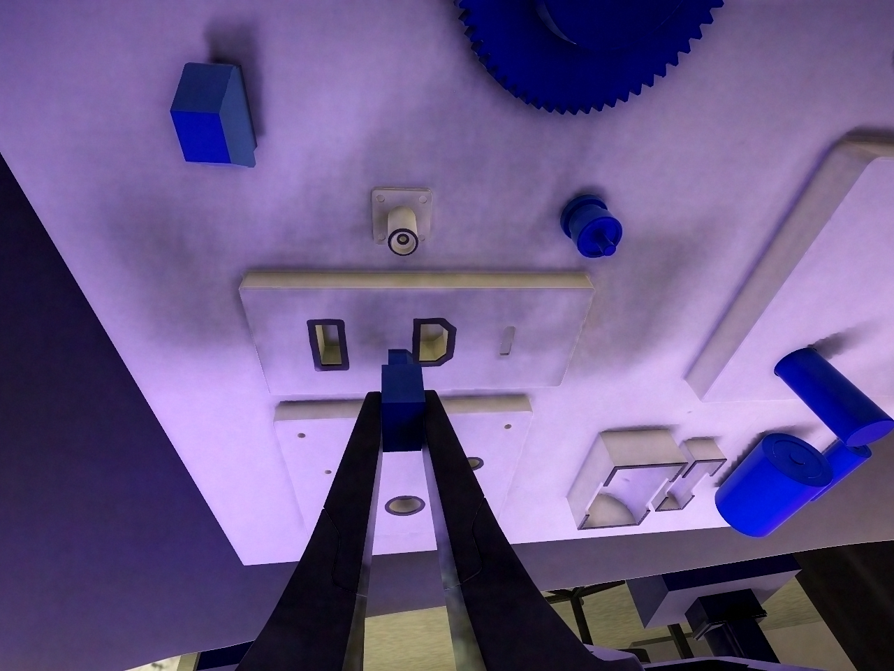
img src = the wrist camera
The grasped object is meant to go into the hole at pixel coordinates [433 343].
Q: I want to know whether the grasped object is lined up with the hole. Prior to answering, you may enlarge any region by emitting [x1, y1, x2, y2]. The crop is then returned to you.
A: [280, 280, 480, 480]
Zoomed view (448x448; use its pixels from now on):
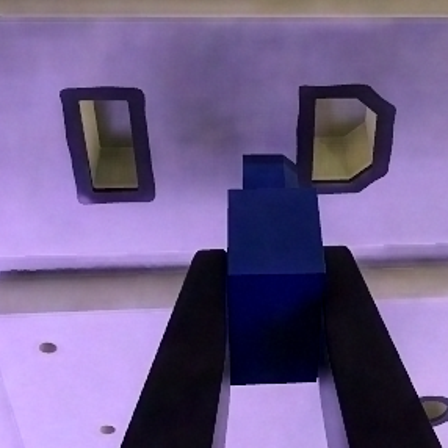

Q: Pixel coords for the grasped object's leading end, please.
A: (268, 197)

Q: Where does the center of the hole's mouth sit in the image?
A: (344, 142)

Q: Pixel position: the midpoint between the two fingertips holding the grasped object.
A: (261, 262)

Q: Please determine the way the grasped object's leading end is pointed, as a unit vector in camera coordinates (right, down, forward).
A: [-0.12, -0.59, 0.80]

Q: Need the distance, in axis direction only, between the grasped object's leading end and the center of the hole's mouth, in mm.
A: 11.7 mm

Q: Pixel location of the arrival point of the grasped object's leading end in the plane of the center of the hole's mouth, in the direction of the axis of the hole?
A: (267, 145)

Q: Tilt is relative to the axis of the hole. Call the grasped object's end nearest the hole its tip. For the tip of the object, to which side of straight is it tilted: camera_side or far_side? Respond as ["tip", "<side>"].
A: ["tip", "far_side"]

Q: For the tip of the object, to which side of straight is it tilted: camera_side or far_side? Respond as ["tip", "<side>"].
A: ["tip", "far_side"]

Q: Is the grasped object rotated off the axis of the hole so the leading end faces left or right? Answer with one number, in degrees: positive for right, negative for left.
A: -1

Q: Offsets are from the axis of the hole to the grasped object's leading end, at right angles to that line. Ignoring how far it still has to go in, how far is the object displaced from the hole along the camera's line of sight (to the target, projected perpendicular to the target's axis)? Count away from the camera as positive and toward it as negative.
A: -0.7 mm

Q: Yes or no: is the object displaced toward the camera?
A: Yes
